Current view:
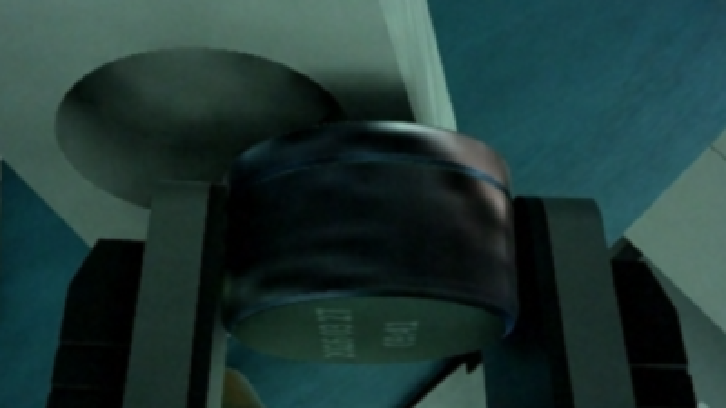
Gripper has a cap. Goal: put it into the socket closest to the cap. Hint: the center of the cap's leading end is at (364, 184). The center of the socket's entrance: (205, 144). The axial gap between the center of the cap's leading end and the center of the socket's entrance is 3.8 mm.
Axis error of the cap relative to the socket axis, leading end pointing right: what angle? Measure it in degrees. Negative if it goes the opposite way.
0
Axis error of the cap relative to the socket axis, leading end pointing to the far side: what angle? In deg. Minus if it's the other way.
-9
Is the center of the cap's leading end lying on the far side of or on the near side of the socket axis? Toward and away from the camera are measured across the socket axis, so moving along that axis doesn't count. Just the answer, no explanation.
Far side
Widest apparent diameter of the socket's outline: 298 px
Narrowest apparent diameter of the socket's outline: 168 px
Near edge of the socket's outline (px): (193, 47)
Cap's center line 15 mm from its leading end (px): (368, 328)
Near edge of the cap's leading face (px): (378, 119)
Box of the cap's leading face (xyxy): [223, 120, 509, 233]
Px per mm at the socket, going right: 9.8
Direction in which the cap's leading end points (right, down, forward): [0.01, -0.94, 0.34]
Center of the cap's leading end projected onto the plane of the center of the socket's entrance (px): (363, 152)
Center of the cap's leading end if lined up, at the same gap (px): (203, 175)
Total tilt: 9°
